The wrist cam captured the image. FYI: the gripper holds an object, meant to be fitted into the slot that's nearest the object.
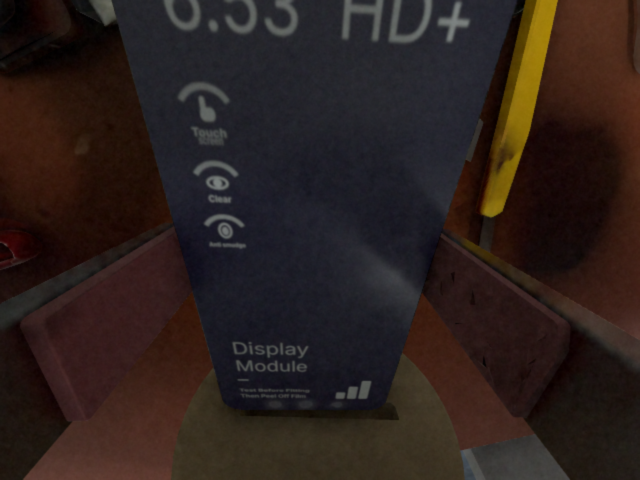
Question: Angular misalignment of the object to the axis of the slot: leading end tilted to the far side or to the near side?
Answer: Far side
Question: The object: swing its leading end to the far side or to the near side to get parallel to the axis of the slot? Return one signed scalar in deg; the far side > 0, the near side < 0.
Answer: -7
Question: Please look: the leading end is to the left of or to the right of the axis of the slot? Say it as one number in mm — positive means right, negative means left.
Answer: -7.5
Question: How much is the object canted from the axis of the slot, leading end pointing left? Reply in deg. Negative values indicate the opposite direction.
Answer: 0
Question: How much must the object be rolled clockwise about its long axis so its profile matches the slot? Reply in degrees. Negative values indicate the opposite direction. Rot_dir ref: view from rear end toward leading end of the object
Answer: +1
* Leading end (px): (305, 402)
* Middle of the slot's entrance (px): (320, 408)
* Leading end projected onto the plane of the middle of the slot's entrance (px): (304, 407)
